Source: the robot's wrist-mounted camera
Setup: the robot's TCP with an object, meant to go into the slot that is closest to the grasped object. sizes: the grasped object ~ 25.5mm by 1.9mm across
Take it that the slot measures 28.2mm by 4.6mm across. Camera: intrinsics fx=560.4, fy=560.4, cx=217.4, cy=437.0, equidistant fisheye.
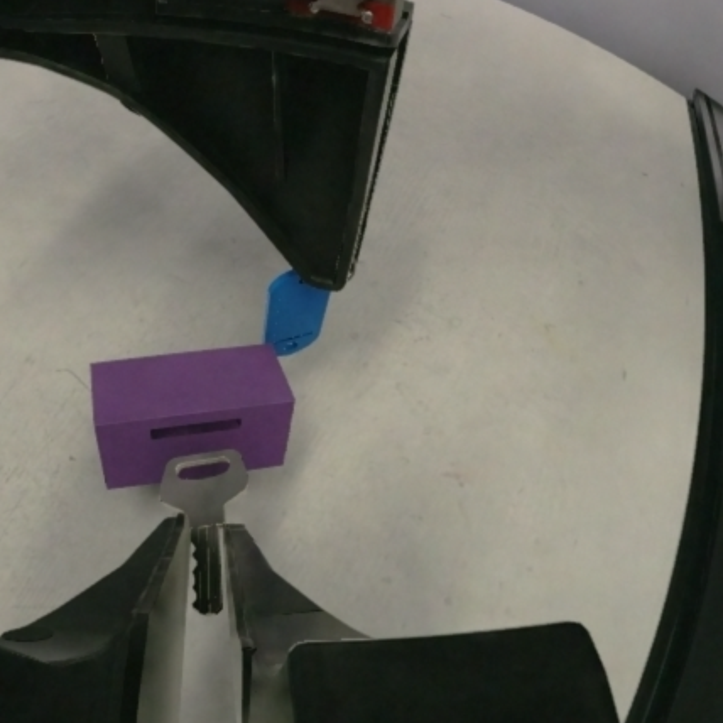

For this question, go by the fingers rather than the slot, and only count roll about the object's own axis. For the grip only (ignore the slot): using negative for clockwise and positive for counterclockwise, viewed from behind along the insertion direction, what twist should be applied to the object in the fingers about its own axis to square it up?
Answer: -10°
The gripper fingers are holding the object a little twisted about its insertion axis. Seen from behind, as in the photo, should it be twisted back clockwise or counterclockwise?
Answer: Clockwise
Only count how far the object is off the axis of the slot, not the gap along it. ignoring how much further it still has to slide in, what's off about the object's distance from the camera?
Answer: it's too close
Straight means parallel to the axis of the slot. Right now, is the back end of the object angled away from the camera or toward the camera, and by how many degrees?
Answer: Toward the camera, 2 degrees
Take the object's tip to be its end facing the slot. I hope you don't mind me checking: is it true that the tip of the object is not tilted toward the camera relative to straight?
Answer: Yes
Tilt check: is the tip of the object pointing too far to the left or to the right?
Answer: right
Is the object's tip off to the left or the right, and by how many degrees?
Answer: The right, 9°
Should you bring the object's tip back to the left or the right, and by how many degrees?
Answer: The left, 9°
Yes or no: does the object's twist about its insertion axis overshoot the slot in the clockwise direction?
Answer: No
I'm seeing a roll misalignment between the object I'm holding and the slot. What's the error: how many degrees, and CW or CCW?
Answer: 13° CCW
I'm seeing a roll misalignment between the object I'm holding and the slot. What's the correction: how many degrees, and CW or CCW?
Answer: 13° CW
